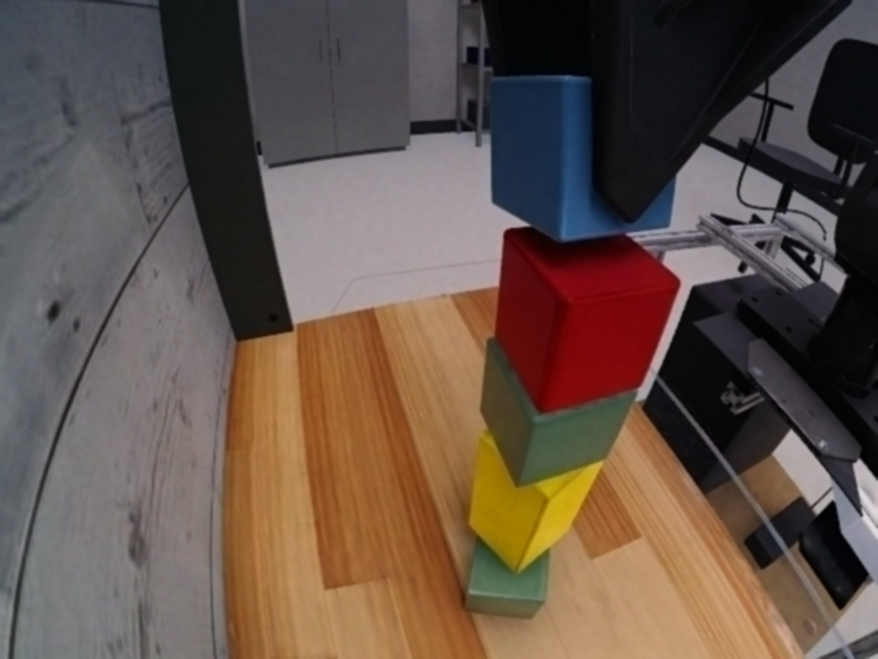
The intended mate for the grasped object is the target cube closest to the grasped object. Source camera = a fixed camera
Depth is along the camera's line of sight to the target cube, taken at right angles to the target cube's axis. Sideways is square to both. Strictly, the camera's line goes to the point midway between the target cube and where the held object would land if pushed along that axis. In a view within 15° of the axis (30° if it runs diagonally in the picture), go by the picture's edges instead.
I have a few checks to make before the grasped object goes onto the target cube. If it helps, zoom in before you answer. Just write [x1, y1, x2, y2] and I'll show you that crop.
[490, 40, 830, 380]
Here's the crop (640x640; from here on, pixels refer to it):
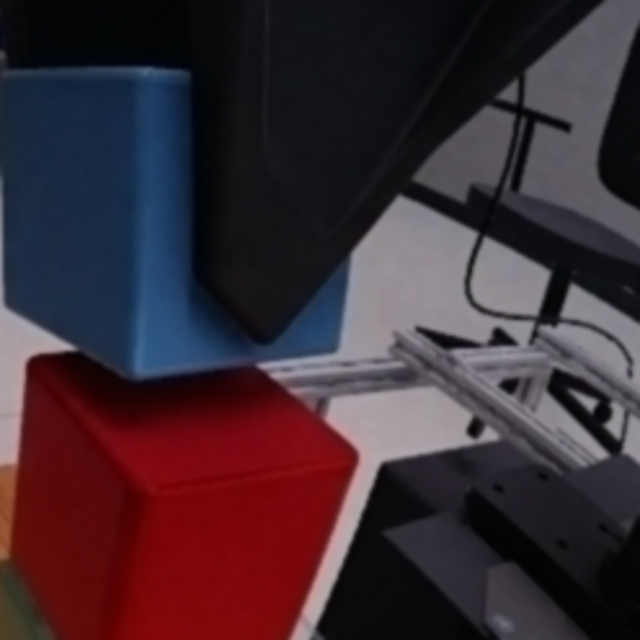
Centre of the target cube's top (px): x=191, y=399
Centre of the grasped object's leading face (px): x=167, y=329
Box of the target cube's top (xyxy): [17, 335, 373, 495]
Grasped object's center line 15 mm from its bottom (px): x=173, y=200
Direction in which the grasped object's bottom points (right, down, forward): [0.05, 0.85, 0.52]
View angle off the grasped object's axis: 74°
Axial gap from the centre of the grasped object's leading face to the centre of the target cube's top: 4 mm
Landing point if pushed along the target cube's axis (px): x=161, y=363
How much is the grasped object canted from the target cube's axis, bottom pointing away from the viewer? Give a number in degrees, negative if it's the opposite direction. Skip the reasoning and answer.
-6
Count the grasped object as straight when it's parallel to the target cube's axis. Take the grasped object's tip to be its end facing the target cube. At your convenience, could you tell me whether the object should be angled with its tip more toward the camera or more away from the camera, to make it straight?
Away
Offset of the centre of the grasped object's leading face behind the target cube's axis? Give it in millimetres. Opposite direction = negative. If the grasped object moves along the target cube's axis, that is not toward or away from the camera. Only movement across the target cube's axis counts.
+8
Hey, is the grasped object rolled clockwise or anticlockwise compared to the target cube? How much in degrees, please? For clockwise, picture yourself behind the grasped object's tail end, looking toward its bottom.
4° anticlockwise
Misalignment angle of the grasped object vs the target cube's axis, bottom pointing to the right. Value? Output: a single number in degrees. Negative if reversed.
+5
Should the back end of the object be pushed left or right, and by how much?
Right, 5°
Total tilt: 8°
